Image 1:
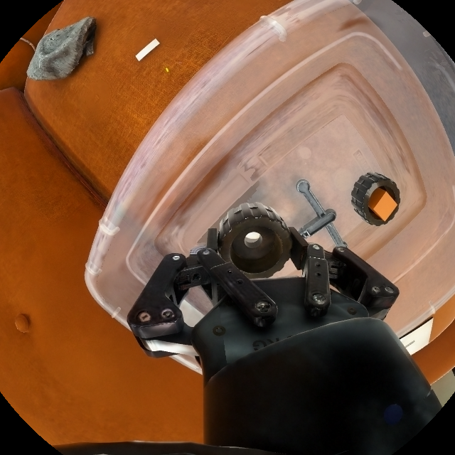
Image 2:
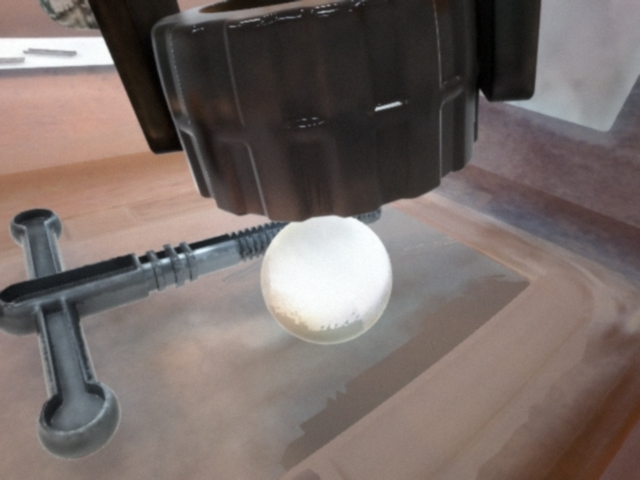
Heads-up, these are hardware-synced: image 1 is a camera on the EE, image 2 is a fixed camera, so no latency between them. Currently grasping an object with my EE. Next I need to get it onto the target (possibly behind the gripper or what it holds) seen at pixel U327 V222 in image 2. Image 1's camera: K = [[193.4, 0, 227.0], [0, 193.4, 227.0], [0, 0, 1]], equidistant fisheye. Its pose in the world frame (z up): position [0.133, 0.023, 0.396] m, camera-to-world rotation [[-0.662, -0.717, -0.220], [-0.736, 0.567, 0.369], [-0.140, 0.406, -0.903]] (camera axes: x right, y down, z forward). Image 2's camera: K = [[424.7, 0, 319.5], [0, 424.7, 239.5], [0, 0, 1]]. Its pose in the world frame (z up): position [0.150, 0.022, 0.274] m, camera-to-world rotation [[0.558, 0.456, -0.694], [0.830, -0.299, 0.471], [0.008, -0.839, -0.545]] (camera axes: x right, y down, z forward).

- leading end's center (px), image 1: [251, 234]
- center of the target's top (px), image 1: [253, 229]
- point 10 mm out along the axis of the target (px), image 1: [252, 233]
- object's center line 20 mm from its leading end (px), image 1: [254, 244]
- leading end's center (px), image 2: [332, 150]
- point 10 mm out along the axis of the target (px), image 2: [327, 187]
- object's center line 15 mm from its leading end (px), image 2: [321, 82]
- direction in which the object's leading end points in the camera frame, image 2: [0.16, 0.82, 0.56]
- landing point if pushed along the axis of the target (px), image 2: [330, 229]
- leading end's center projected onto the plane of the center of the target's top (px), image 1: [252, 225]
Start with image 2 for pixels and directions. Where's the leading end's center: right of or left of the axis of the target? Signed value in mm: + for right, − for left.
1
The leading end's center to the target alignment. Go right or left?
left
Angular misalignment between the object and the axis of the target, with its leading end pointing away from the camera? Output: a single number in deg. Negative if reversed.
2
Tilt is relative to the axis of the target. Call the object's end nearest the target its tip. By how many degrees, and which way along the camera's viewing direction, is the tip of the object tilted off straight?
2° away from the camera
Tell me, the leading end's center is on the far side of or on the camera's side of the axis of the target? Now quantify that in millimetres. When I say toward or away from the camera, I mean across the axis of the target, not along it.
4 mm to the camera's side
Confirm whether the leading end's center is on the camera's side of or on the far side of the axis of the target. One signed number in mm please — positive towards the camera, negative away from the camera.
4
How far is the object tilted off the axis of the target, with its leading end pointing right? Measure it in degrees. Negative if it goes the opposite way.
9
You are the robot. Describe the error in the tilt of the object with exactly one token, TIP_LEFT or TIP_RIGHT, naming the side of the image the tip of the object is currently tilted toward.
TIP_RIGHT
